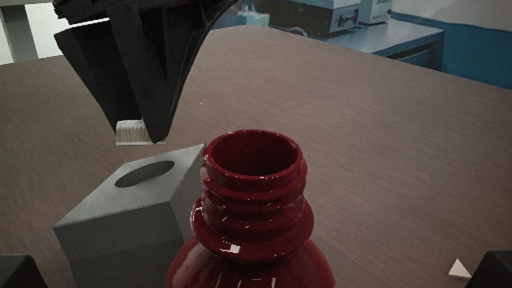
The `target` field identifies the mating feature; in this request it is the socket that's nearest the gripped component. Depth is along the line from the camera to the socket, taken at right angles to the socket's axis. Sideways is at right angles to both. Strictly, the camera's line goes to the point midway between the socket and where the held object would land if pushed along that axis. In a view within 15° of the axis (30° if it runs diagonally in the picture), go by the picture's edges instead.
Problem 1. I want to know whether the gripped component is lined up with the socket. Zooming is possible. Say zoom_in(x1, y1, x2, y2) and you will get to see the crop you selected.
zoom_in(100, 110, 200, 210)
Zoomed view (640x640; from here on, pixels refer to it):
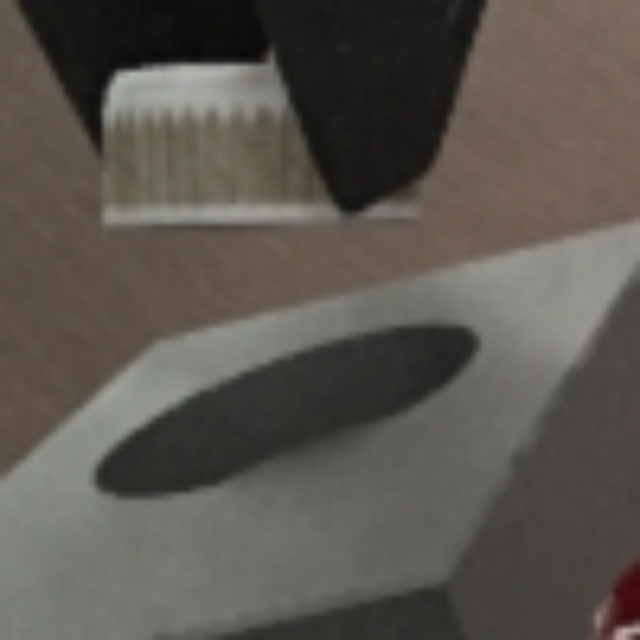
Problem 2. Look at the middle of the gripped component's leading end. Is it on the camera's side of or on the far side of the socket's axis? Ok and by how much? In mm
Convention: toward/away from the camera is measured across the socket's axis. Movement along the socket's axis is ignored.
Can't tell exactly from this view: probably between 23 mm to the far side and 33 mm to the far side. I'd look again from closer, or from another side.
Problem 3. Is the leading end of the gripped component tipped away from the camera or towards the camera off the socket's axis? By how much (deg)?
towards, 12 degrees
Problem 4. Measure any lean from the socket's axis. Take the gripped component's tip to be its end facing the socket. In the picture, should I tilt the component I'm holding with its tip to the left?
No
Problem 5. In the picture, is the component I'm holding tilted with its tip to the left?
Yes
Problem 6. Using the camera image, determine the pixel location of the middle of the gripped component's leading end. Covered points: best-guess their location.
(265, 225)
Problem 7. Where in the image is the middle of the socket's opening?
(289, 405)
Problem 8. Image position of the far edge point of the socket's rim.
(273, 360)
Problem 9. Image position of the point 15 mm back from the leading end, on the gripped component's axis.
(262, 76)
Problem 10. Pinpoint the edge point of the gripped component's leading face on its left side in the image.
(105, 228)
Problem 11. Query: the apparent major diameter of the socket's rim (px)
410 px
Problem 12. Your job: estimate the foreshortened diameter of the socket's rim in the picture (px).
102 px
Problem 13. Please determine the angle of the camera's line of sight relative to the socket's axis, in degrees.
75 degrees
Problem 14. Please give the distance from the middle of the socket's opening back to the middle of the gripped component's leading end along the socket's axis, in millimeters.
12 mm
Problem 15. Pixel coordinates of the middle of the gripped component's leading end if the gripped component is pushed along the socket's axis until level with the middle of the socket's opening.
(306, 331)
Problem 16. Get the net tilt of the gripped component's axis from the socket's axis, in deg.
22 degrees
